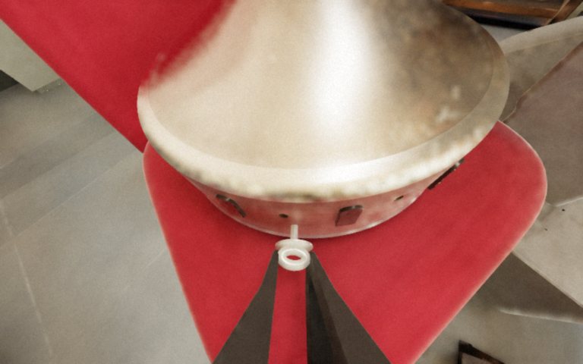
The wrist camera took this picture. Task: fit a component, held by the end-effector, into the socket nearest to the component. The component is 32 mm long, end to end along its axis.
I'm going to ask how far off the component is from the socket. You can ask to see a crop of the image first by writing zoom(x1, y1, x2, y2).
zoom(260, 200, 360, 300)
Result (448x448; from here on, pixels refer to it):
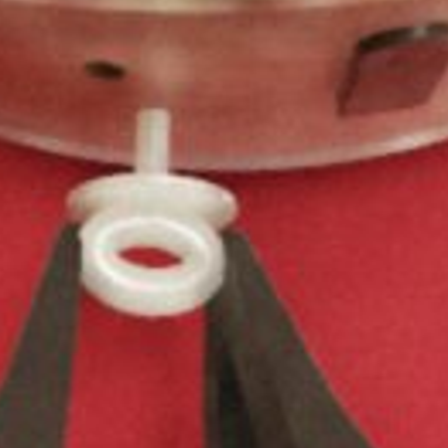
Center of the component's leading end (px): (152, 114)
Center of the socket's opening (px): (105, 71)
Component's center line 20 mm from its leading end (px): (150, 234)
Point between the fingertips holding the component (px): (145, 247)
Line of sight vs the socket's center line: 72.0°
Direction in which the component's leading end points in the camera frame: [0.03, -0.79, 0.61]
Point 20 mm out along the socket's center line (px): (84, 196)
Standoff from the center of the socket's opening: 4 mm
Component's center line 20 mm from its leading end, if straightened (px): (137, 237)
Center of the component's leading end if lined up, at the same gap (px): (101, 92)
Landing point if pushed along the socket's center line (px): (155, 95)
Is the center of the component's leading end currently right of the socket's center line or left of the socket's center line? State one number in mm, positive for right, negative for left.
9
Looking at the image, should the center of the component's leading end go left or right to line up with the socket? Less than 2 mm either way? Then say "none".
Left
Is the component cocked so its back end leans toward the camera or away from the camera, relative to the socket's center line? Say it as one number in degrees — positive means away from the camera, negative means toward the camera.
-8.9
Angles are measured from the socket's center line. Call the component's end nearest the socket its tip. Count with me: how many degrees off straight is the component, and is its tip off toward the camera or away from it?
8.9 degrees, away from the camera.
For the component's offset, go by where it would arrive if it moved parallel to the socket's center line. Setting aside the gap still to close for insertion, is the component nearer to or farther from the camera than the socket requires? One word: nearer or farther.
farther
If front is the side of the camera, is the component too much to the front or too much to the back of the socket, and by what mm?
Too much to the back, 9 mm.
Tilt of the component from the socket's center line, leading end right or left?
Left
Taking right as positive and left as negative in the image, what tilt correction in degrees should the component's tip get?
5.5°
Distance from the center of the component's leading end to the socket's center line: 13 mm
